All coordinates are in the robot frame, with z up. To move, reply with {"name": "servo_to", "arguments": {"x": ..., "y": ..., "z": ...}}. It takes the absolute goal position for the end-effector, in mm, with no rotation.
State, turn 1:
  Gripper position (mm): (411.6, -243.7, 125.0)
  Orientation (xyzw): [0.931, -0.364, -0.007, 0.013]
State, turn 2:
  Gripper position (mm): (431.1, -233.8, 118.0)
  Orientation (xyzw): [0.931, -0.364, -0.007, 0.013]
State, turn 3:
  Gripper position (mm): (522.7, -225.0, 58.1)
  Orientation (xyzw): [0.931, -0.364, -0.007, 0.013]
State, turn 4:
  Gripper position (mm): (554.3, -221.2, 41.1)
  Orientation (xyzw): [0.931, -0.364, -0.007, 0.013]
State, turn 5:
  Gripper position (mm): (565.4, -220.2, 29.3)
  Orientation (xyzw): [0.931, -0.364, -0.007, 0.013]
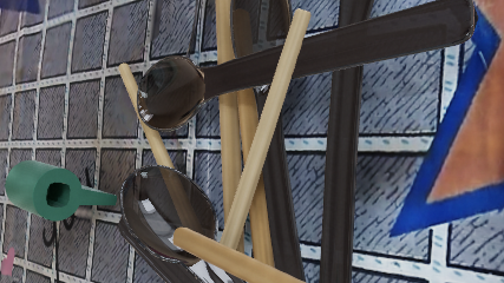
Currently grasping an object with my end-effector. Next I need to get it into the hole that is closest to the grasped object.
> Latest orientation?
[0.931, -0.364, -0.007, 0.013]

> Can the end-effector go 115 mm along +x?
{"name": "servo_to", "arguments": {"x": 680.4, "y": -220.2, "z": 29.3}}
